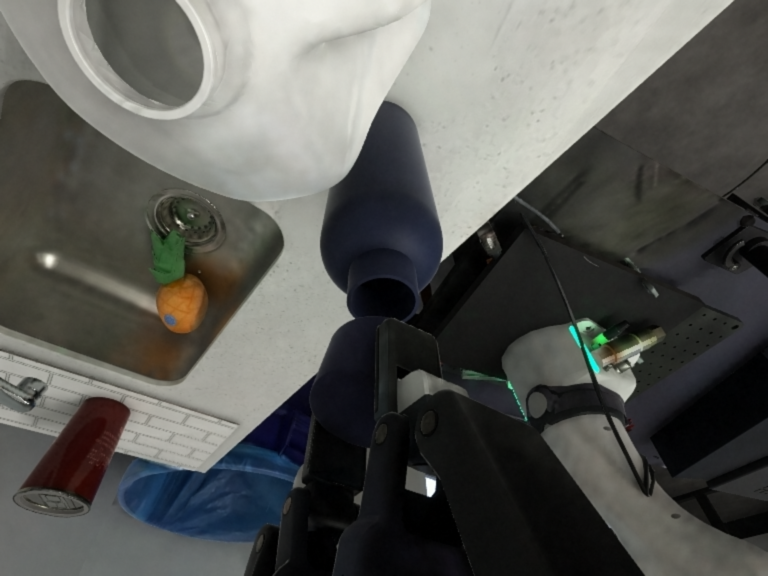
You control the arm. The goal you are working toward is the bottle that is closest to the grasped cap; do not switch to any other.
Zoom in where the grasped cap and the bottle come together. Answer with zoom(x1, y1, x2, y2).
zoom(220, 100, 560, 440)
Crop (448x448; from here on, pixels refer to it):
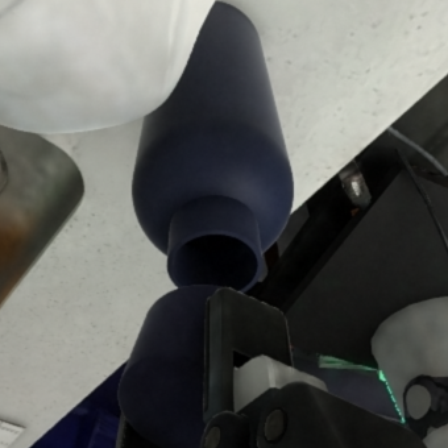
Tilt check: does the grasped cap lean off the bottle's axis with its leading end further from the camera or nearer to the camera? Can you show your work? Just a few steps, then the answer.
If it were straight, the grasped cap would be seen about 51° from end-on
It's seen about 45° from end-on
Its rear end leans 51 - 45 = 6° nearer to the camera, so its leading end points further from the camera
So: further
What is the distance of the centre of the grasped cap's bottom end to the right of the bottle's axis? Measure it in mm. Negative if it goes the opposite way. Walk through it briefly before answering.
Leading end at (212, 338), bottle at (215, 267)
Gap along the axis ≈ 42.1 mm
Pushed straight on, it lands at (211, 246)
Its miss has a component of 3.5 px to the left
Scale that way ≈ 2.69 px/mm
Offset = 3.5 / 2.69 = 1.3 mm
So: -1.3
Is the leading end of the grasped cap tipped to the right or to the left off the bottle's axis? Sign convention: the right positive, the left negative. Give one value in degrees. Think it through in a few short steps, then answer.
Leading end at (212, 338)
20 mm back along its center line: (200, 390)
If it were straight, that would be at (213, 396)
The difference has a component of 12.7 px to the left
At about 3.68 px/mm, that's 12.7 / 3.68 = 3.5 mm
Its rear end leans asin(3.5 / 20) = 10° that way, so its leading end points to the right
So: 10
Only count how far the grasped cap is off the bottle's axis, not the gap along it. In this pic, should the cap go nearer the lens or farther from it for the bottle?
Farther
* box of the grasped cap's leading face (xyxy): [144, 282, 283, 385]
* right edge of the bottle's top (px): (263, 266)
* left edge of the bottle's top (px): (166, 268)
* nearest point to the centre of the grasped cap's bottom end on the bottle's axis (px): (217, 359)
